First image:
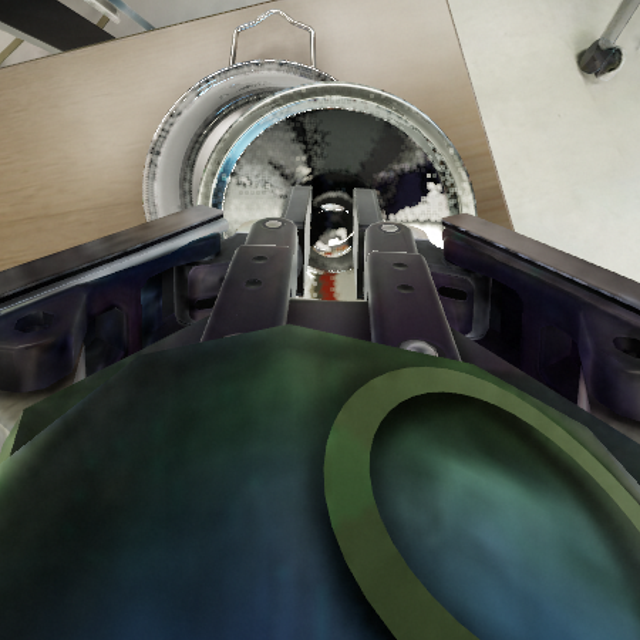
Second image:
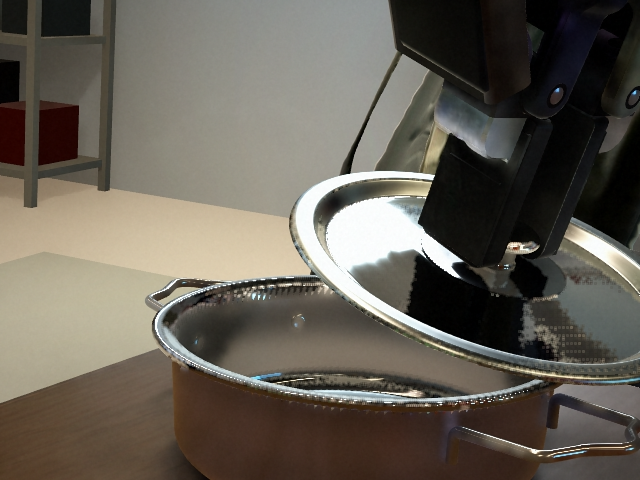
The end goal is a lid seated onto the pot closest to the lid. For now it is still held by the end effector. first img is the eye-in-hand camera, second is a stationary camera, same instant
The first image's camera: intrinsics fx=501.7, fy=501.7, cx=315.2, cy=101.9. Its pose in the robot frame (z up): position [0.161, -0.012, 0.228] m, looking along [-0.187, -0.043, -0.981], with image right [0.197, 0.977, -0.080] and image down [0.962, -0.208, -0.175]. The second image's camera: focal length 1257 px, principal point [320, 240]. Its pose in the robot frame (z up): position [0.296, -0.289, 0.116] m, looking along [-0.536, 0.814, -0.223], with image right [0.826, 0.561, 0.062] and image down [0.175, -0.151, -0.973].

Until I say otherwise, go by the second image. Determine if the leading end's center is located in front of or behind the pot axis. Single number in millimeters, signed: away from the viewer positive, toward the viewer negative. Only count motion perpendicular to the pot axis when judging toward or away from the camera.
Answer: 12.5

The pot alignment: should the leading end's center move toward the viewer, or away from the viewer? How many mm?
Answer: Toward, 12.5 mm

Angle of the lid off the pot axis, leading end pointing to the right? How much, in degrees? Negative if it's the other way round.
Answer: -11.7

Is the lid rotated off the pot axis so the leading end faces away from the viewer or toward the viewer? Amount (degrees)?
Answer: Away, 11.1 deg

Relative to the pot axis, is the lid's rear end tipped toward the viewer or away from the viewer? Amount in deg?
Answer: Toward, 11.1 deg
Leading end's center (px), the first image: [333, 219]
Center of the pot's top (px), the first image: [264, 181]
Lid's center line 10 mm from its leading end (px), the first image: [331, 229]
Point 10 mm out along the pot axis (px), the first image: [260, 181]
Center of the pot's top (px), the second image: [365, 329]
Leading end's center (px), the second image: [488, 274]
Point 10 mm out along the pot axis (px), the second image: [368, 288]
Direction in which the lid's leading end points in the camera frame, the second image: [-0.24, 0.88, 0.42]
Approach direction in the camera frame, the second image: [-0.06, 0.97, 0.22]
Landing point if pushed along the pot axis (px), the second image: [483, 324]
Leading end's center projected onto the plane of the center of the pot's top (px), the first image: [334, 217]
